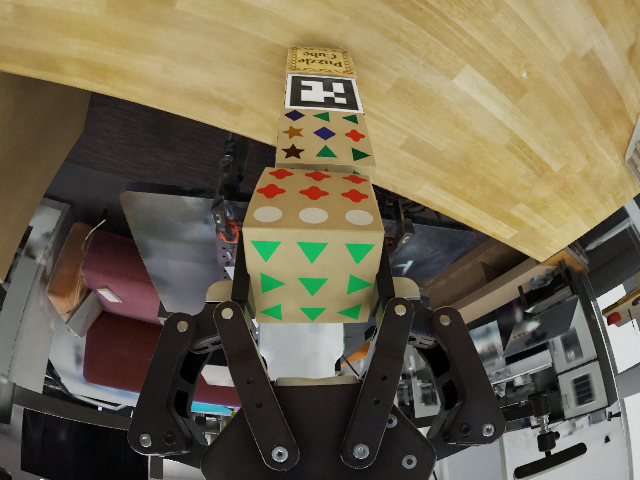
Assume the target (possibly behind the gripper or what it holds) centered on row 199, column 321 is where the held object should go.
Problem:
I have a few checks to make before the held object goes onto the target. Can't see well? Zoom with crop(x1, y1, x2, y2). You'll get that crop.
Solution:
crop(190, 110, 440, 360)
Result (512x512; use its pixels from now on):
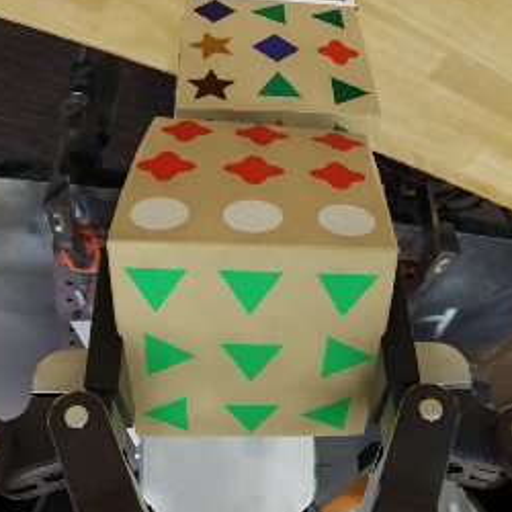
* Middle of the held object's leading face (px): (249, 215)
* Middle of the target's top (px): (269, 183)
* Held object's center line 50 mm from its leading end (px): (253, 335)
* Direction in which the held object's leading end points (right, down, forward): [-0.04, -0.59, 0.81]
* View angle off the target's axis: 48°
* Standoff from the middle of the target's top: 15 mm
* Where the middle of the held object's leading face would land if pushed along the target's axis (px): (248, 176)

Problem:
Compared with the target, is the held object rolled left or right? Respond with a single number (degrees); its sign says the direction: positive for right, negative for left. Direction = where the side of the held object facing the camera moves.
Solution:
1

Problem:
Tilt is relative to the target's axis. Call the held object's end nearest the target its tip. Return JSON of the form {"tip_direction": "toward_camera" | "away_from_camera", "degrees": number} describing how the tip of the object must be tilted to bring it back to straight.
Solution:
{"tip_direction": "toward_camera", "degrees": 19}

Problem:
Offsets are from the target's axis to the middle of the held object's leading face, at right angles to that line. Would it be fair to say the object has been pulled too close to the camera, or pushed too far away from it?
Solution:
pulled

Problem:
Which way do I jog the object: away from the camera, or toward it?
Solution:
away

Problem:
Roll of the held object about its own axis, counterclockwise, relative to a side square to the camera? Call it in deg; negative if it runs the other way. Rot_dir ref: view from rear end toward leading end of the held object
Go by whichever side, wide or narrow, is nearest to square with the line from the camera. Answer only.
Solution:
-7

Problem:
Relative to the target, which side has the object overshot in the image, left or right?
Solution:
Left
